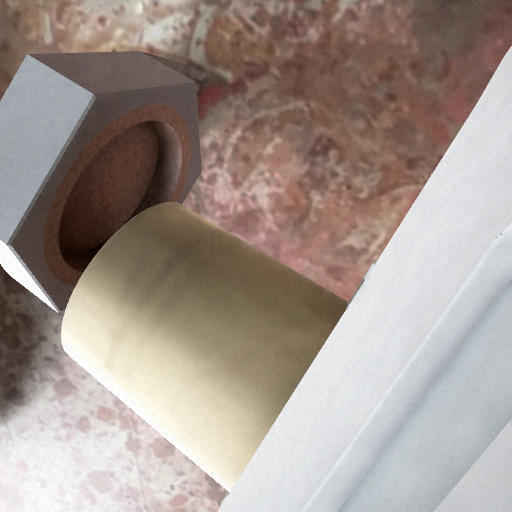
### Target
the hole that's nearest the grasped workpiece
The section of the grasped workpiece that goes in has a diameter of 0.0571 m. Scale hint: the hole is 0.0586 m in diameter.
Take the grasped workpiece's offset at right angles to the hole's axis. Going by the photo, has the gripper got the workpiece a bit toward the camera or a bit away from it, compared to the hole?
A bit toward the camera, 9.1 mm.
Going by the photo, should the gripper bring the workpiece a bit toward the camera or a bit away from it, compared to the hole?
A bit away from the camera, 9.1 mm.
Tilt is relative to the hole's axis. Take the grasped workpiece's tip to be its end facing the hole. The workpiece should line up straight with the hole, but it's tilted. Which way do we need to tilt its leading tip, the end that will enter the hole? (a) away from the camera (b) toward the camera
a
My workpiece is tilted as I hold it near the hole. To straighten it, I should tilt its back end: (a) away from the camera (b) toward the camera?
b
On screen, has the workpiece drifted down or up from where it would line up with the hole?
Down
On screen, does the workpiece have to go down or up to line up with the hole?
Up
